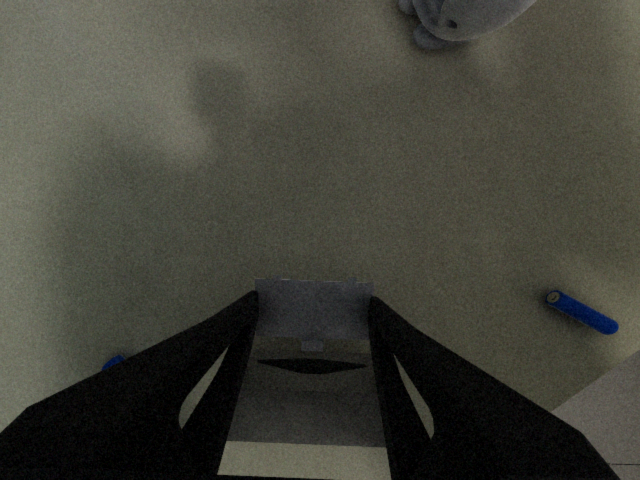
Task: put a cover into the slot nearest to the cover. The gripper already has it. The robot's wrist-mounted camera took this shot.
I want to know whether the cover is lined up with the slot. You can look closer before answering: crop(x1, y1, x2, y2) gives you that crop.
crop(220, 230, 470, 480)
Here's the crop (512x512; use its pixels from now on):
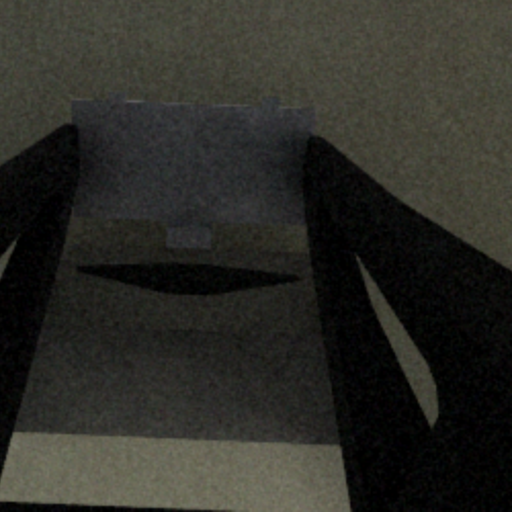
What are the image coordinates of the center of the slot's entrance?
[188, 278]
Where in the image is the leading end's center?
[188, 242]
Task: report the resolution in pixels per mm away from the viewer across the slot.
2.8
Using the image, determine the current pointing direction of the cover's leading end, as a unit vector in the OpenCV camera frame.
[-0.04, 0.98, 0.20]
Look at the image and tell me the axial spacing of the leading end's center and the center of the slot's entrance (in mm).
21 mm
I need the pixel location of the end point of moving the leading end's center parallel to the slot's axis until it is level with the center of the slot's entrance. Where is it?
[185, 309]
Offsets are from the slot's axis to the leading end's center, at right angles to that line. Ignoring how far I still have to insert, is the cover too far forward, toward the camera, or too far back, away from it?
It's too far forward.
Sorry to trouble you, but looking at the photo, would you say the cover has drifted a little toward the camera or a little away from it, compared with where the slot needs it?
toward
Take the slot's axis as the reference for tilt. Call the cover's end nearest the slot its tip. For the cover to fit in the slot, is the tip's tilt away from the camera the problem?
No
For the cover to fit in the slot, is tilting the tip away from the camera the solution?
Yes
